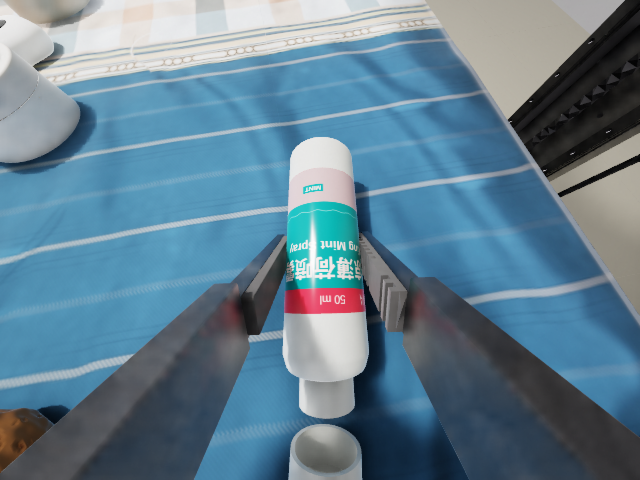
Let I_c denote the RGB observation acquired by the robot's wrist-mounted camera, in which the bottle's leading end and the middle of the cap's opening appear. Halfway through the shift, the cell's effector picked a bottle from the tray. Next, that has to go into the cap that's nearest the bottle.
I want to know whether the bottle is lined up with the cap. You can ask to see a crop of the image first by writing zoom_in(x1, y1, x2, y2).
zoom_in(110, 150, 440, 480)
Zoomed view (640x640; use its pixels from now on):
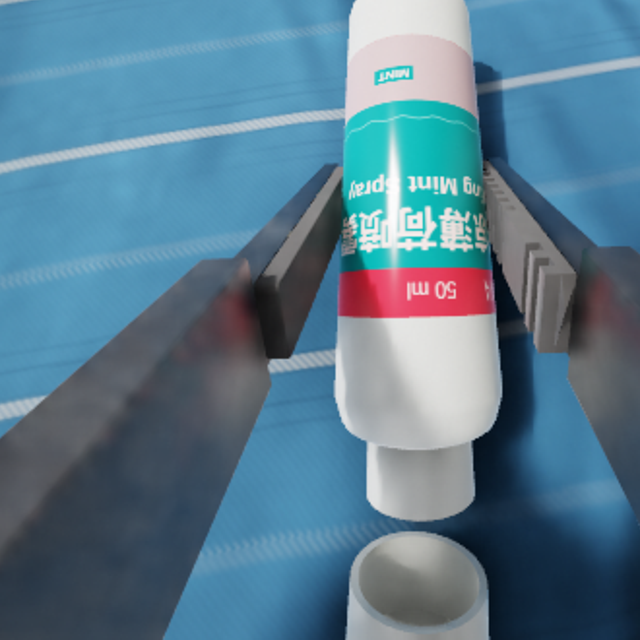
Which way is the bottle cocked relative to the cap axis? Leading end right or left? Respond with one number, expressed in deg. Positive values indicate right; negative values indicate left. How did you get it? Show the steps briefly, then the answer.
Leading end at (420, 489)
50 mm back along its center line: (414, 230)
If it were straight, that would be at (425, 229)
The difference has a component of 11.4 px left
At about 4.25 px/mm, that's 11.4 / 4.25 = 2.7 mm
Its back end leans asin(2.7 / 50) = 3° that way, so its leading end points right
Answer: 3
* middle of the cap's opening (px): (418, 573)
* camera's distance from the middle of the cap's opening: 9.8 cm
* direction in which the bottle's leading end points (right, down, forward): [0.02, 0.95, -0.32]
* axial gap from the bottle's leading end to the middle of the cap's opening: 12.4 mm
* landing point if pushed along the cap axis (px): (418, 573)
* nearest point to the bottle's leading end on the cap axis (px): (420, 489)
